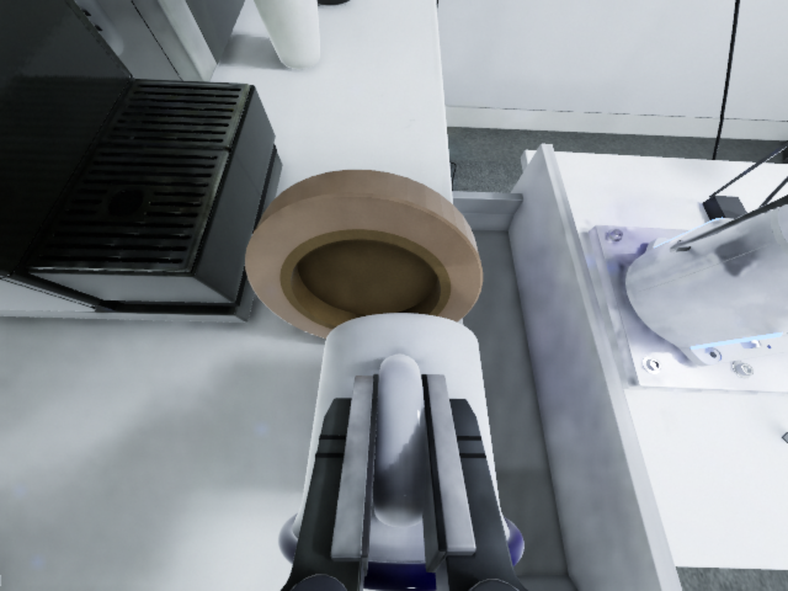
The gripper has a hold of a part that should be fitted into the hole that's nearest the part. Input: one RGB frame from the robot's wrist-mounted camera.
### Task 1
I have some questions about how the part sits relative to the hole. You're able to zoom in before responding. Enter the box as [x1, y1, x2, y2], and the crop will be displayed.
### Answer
[250, 141, 700, 591]
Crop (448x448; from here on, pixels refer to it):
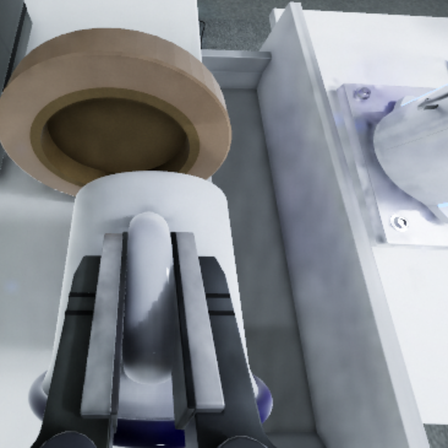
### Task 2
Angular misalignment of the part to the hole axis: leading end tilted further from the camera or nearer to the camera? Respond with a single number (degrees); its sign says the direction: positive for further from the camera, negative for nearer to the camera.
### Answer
-9.3
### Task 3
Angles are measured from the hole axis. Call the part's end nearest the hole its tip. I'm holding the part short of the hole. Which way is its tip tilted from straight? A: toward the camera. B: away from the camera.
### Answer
A
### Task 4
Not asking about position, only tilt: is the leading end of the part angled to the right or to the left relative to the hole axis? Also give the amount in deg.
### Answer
Left, 0.2 degrees
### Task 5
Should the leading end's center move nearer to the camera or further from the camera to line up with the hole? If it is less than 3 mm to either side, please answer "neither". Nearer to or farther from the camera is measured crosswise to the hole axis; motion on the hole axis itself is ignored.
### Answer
Nearer
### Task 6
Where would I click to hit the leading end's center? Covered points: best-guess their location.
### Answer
[150, 197]
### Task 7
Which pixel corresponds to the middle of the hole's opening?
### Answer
[116, 153]
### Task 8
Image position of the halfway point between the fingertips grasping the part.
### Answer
[147, 252]
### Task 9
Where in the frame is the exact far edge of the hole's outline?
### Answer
[118, 189]
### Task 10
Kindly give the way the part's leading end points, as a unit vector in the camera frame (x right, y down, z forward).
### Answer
[0.02, -0.88, 0.47]
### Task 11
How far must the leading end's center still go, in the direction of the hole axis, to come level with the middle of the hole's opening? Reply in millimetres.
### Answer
21.0 mm
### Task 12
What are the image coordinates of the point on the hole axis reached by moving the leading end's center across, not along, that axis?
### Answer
[113, 185]
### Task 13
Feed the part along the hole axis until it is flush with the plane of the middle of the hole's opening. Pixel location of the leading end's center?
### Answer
[150, 165]
